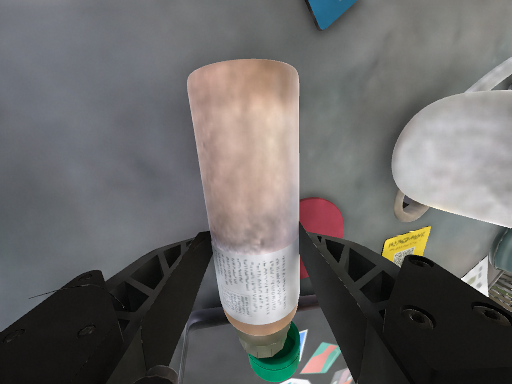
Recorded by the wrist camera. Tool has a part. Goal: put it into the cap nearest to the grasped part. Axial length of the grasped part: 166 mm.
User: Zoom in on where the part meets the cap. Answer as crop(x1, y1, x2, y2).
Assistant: crop(140, 84, 440, 384)
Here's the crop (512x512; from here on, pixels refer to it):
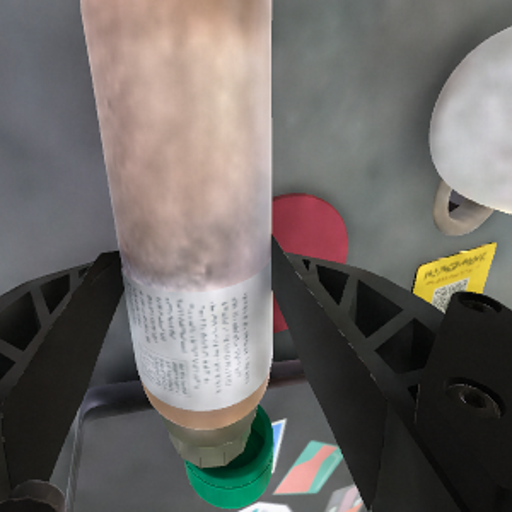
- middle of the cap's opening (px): (226, 428)
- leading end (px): (209, 423)
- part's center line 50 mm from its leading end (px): (201, 326)
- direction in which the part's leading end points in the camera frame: [0.07, 0.95, 0.29]
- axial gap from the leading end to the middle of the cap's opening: 6.6 mm

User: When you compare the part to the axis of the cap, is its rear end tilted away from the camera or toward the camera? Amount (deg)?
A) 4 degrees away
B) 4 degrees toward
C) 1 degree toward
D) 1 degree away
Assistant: B

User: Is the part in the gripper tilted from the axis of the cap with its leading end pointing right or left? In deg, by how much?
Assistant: 0 degrees

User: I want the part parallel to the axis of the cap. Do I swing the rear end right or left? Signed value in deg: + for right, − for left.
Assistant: 0

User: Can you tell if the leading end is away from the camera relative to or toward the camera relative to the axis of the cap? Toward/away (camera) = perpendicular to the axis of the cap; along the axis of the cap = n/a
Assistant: toward
